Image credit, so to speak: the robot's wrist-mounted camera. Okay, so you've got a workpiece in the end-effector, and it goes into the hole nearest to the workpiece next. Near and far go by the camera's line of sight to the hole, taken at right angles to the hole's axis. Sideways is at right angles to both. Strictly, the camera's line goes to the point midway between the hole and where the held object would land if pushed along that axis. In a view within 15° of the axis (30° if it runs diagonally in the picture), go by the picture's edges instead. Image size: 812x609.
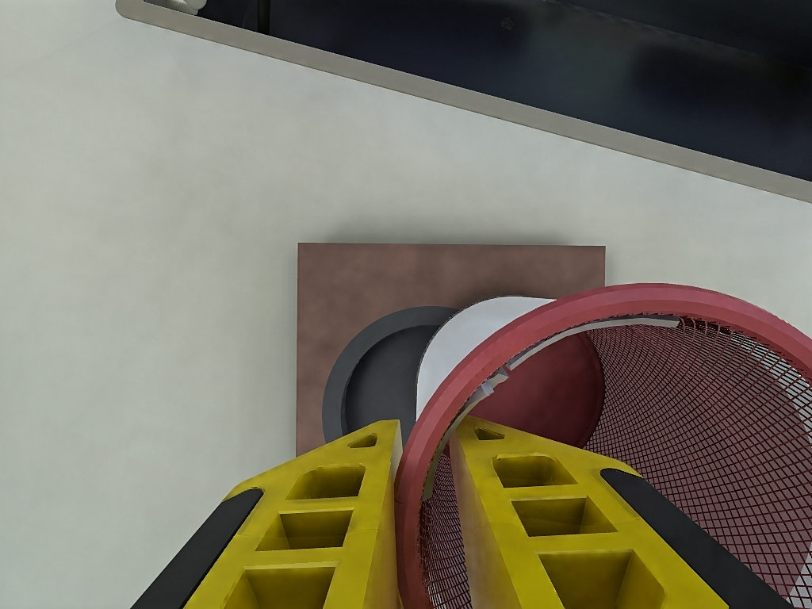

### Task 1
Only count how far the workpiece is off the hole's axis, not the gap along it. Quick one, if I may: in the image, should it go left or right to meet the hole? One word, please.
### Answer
left
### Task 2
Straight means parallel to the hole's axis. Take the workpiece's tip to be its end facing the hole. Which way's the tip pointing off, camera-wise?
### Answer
Toward the camera.
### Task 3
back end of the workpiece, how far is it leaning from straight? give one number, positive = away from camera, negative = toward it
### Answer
+3°
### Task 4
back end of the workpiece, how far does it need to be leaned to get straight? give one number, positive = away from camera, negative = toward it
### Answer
-3°
